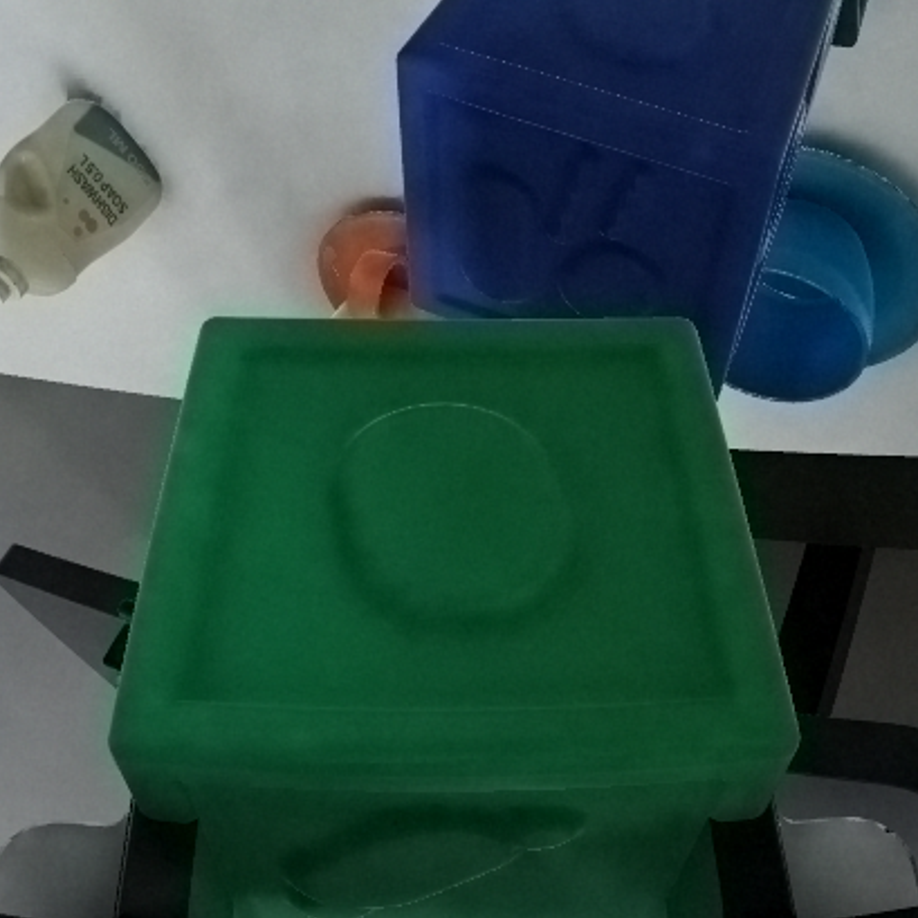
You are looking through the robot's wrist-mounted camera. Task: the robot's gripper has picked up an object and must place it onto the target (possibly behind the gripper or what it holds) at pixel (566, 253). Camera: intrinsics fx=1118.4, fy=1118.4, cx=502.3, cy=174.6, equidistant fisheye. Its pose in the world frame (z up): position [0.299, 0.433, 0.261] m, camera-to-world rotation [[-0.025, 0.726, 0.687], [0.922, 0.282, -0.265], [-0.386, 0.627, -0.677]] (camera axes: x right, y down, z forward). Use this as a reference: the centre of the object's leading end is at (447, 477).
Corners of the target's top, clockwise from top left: (392, 60), (781, 172), (712, 415), (406, 311)
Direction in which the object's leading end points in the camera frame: [-0.04, -0.54, 0.84]
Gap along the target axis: 41.2 mm
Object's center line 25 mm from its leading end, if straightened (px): (355, 646)
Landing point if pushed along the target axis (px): (565, 253)
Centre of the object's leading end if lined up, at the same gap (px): (448, 477)

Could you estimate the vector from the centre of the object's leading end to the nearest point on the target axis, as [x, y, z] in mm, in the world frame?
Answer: [-0.1, 0.2, 0.0]

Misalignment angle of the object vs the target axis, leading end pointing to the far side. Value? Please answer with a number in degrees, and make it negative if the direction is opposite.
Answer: 17.6

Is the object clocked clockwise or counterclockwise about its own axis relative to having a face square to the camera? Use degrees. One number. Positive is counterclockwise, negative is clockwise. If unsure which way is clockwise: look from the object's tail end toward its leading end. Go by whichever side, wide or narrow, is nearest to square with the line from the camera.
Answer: -0.5

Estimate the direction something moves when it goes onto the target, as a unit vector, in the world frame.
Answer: [0.00, 0.00, -1.00]

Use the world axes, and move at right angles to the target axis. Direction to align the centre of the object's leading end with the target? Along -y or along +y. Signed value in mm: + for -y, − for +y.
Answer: -0.2

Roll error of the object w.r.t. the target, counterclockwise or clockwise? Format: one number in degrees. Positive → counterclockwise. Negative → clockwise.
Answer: 1.3

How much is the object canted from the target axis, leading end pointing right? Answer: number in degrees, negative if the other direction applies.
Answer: -20.8

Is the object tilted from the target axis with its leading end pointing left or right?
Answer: Left
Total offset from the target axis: 0.2 mm
